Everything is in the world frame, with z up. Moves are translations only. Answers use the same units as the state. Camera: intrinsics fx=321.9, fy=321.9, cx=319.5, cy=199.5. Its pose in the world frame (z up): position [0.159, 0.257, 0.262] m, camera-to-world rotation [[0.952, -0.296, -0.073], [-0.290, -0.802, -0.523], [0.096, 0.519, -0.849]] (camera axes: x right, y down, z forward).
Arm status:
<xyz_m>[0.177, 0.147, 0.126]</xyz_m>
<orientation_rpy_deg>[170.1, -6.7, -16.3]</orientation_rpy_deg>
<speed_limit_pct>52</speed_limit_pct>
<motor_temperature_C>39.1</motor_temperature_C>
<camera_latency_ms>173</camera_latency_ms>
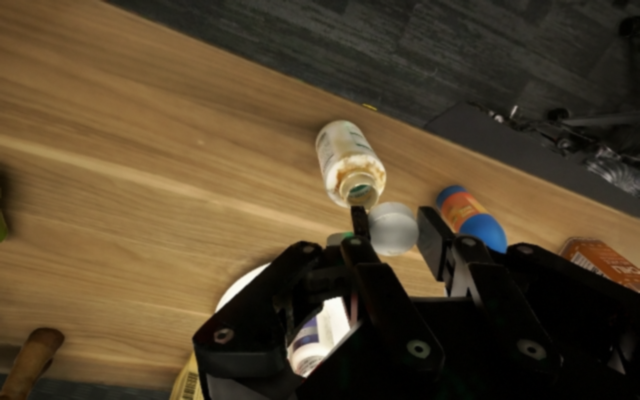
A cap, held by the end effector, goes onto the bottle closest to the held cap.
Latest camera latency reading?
173 ms
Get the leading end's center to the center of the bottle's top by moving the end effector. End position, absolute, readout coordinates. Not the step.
[0.169, 0.145, 0.093]
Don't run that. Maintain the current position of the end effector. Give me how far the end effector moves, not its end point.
[0.000, 0.000, 0.000]
